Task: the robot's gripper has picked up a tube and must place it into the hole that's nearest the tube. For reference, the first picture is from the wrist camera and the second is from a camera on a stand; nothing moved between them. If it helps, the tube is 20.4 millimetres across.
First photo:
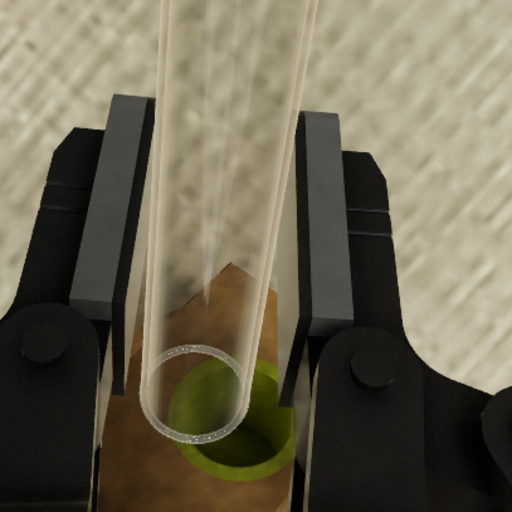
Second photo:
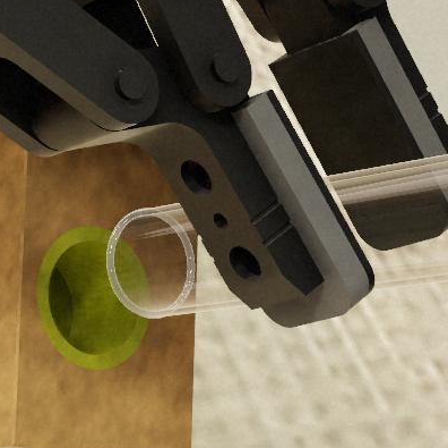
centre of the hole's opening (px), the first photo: (238, 414)
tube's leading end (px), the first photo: (194, 394)
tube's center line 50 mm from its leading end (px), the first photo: (216, 204)
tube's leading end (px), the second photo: (149, 263)
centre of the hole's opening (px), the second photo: (94, 297)
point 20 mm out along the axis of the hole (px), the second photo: (162, 286)
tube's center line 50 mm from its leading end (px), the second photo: (332, 235)
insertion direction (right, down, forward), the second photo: [-0.63, 0.13, 0.77]
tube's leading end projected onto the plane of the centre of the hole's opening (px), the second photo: (121, 268)
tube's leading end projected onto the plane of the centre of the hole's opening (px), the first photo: (192, 418)
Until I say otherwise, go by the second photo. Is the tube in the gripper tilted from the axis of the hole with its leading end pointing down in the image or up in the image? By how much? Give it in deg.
up, 1°
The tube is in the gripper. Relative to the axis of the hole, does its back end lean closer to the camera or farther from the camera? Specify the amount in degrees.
closer, 1°
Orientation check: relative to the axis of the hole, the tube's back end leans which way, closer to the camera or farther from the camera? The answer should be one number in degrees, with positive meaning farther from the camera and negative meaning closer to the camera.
-1
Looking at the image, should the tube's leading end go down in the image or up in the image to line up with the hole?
down
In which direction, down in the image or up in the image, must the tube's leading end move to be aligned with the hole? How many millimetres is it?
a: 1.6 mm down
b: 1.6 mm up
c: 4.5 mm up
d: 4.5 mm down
d
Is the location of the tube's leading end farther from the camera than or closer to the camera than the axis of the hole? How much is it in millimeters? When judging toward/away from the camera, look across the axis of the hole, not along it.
farther, 7.5 mm
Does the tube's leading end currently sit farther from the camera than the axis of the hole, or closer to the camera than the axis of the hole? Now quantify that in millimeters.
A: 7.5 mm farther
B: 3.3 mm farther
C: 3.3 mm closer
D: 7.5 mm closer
A
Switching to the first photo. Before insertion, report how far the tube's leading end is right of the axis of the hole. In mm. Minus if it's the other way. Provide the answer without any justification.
-8.5
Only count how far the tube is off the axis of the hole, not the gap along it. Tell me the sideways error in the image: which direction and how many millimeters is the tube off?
Left, 8.5 mm
